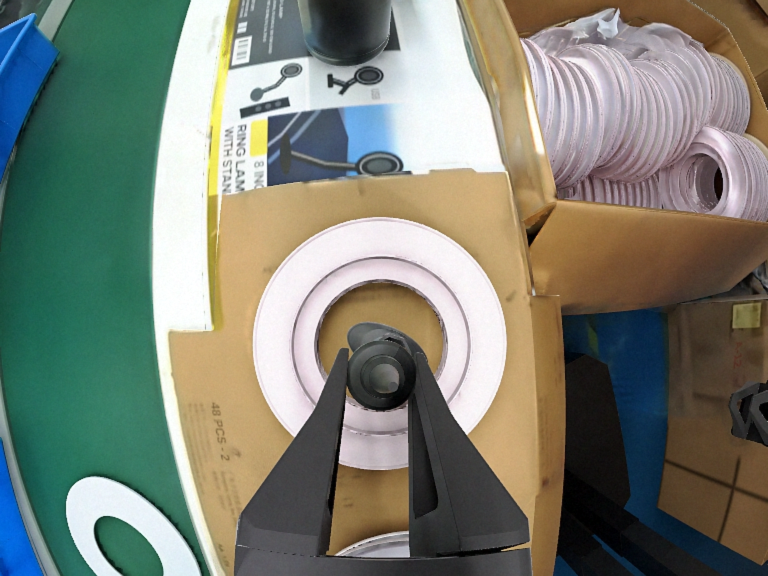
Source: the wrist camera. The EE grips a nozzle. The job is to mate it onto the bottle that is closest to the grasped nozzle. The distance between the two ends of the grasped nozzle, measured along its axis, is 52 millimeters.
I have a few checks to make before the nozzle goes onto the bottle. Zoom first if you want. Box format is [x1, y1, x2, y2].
[300, 300, 430, 430]
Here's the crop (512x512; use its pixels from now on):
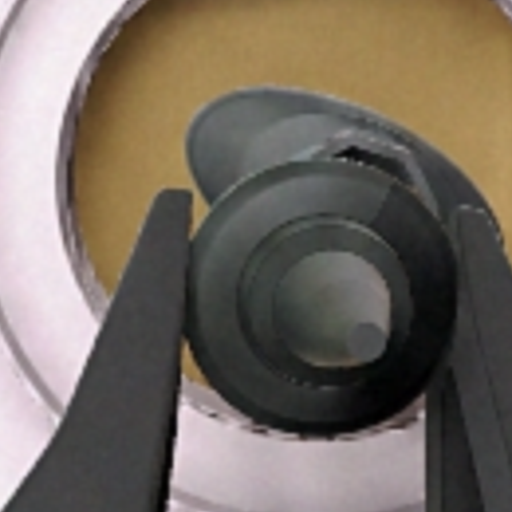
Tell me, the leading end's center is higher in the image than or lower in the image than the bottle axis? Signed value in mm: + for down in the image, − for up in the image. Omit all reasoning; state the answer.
3.8
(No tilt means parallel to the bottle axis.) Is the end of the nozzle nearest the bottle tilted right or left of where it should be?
left
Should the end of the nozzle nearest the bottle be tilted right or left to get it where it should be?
right
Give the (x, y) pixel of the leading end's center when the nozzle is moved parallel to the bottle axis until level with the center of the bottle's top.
(299, 244)
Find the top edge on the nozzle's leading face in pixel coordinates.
(310, 160)
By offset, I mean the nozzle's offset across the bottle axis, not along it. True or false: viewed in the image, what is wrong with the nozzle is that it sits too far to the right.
False
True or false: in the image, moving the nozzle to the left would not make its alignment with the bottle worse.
False
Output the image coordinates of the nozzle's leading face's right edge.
(438, 286)
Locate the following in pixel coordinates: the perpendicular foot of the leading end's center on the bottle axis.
(384, 250)
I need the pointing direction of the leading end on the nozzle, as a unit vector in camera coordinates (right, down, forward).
[-0.08, 0.17, 0.98]
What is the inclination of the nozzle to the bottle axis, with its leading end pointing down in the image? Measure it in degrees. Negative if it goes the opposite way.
5
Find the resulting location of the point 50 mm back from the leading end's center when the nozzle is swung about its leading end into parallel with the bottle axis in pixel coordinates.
(340, 397)
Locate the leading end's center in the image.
(310, 287)
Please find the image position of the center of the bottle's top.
(357, 215)
